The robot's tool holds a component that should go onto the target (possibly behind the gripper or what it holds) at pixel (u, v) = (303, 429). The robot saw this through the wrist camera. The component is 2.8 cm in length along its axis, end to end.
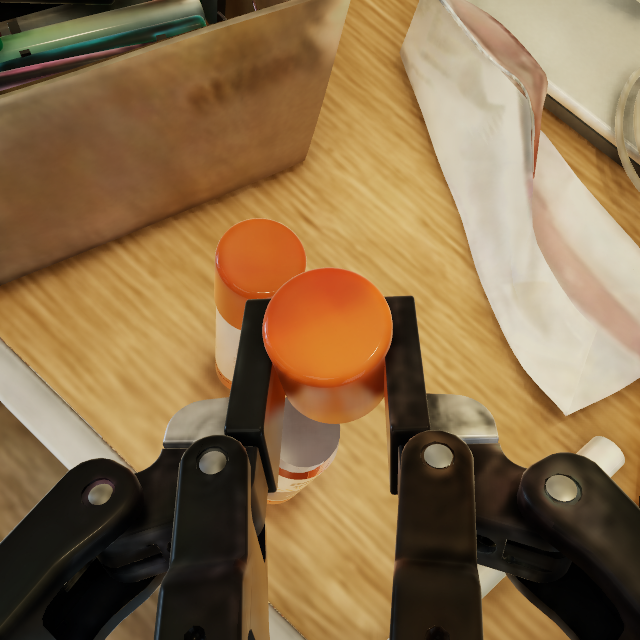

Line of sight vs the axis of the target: 14°
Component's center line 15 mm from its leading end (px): (331, 346)
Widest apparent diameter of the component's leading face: 112 px
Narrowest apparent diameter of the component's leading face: 105 px
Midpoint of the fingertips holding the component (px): (332, 327)

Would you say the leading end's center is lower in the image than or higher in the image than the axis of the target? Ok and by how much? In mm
6.9 mm higher
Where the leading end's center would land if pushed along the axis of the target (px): (312, 405)

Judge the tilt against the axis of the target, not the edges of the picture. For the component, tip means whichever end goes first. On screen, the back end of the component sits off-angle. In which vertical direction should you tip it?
Down

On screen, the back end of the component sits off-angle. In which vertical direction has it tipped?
Up
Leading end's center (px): (335, 369)

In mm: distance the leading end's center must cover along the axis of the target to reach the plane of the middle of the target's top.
Can't tell exactly when looking along the axis: roughly 32 to 51 mm. A look from the side would help.
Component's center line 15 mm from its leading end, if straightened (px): (348, 349)

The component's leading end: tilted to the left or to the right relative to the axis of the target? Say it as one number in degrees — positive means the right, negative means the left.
+14
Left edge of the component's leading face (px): (280, 371)
